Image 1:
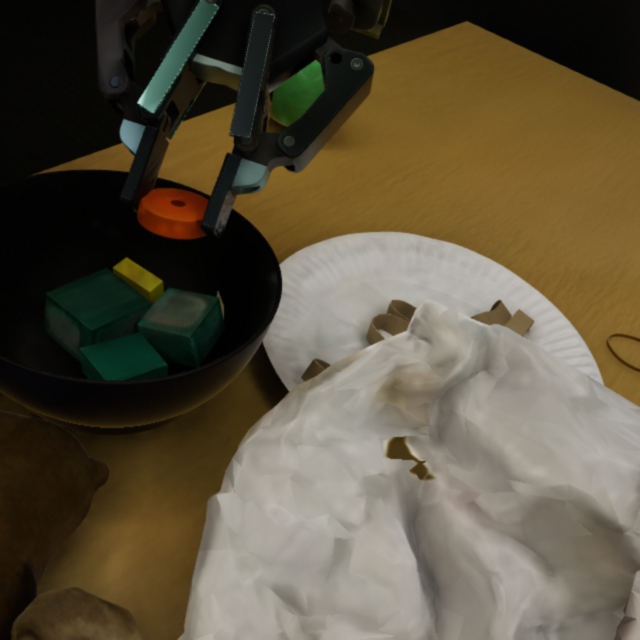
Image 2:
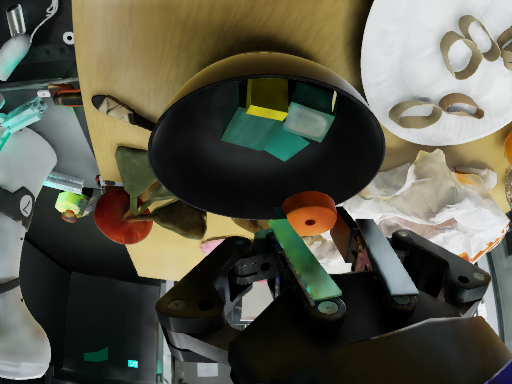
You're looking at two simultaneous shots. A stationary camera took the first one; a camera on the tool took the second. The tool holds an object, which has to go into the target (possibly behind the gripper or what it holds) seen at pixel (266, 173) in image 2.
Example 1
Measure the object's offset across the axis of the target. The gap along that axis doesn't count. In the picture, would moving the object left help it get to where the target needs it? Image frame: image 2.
Yes
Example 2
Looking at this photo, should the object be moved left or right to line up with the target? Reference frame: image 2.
It should be moved left.
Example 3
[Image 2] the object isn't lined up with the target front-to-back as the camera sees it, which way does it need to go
back, away from the camera
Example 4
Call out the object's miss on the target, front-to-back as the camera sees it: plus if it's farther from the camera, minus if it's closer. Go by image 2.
-1.8 mm
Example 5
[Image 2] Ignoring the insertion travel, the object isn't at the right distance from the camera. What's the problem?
It's too close to the camera.
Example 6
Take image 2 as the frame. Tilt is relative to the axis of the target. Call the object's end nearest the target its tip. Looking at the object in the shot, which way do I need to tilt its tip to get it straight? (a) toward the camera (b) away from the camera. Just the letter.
a
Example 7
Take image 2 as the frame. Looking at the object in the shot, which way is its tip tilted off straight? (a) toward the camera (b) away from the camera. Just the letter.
b
